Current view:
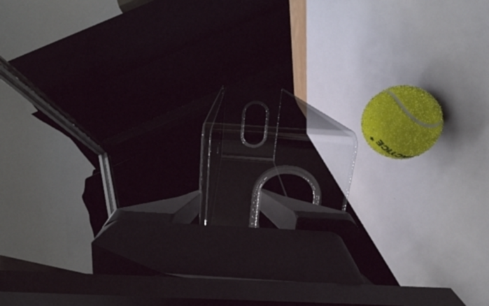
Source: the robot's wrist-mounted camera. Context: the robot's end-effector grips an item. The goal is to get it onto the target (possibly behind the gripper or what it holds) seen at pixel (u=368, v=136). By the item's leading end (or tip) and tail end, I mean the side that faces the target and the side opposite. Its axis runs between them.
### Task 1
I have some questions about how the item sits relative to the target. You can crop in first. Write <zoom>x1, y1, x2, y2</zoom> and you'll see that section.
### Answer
<zoom>150, 16, 440, 306</zoom>
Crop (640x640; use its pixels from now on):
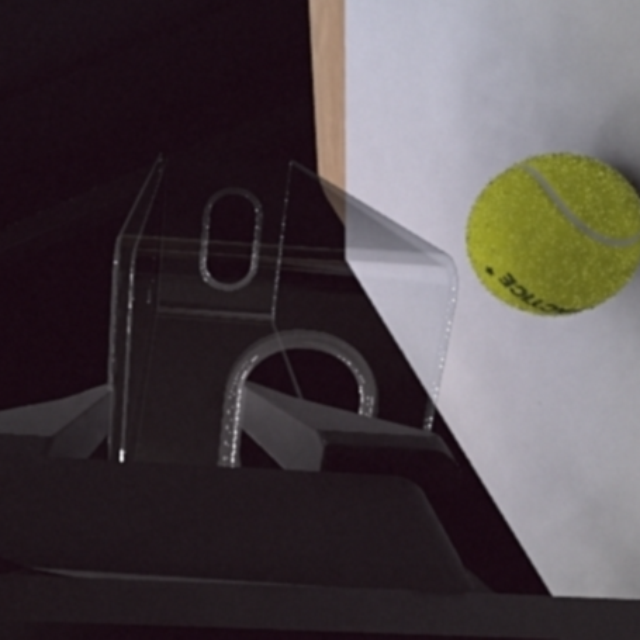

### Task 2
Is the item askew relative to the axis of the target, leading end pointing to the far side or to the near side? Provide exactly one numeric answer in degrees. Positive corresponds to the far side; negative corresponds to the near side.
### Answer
4

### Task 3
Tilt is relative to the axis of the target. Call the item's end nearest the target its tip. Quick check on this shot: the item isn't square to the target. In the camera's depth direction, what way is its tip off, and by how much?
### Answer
Away from the camera, 4°

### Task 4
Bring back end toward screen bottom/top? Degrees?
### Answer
Toward screen bottom, 28°

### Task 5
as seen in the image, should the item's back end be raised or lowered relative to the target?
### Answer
it should be lowered.

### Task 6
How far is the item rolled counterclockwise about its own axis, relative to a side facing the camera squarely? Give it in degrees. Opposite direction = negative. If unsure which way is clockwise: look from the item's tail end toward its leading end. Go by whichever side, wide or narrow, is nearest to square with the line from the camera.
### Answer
-16

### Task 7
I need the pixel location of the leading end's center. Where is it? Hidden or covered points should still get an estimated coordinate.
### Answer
[322, 306]

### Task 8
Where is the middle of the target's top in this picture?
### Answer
[481, 266]

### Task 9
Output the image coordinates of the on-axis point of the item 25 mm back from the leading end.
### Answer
[260, 302]

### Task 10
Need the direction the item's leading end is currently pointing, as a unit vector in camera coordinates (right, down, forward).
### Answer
[1.00, 0.07, 0.05]

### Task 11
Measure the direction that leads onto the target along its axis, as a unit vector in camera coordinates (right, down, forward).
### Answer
[0.91, -0.40, 0.03]

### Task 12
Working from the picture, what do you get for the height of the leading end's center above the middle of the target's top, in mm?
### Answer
67.0

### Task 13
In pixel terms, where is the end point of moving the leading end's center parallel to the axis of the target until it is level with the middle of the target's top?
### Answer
[470, 240]

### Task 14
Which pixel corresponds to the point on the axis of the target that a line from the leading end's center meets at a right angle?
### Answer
[332, 332]

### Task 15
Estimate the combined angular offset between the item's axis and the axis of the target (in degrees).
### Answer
28
